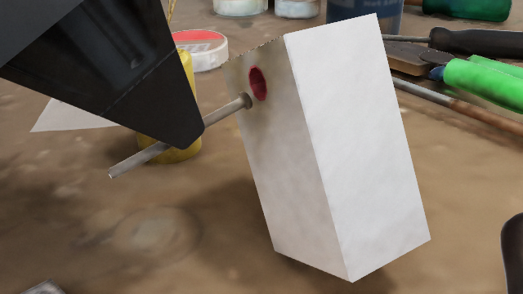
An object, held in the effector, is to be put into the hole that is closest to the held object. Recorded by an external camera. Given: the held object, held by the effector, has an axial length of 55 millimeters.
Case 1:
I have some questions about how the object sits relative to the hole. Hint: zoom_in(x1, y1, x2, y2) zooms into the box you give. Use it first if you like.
zoom_in(170, 50, 270, 150)
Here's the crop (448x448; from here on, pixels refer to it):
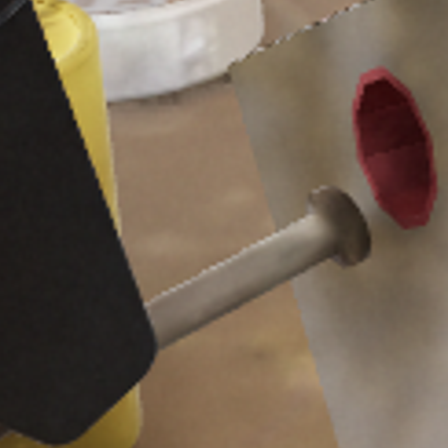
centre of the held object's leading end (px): (354, 217)
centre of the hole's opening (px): (393, 149)
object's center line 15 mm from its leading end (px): (200, 301)
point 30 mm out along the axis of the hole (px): (41, 247)
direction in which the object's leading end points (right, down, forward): [0.79, -0.48, 0.39]
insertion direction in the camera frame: [0.85, -0.30, 0.43]
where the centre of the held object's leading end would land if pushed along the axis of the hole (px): (385, 208)
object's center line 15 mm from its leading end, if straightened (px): (187, 266)
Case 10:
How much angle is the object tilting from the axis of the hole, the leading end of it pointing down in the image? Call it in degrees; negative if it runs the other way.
-11
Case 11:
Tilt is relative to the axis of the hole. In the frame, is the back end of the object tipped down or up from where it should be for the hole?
down
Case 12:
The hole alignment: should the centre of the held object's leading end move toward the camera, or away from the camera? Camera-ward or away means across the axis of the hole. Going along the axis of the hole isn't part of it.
toward
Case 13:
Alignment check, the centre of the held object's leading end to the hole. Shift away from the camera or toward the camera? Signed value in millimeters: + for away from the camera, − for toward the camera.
-4
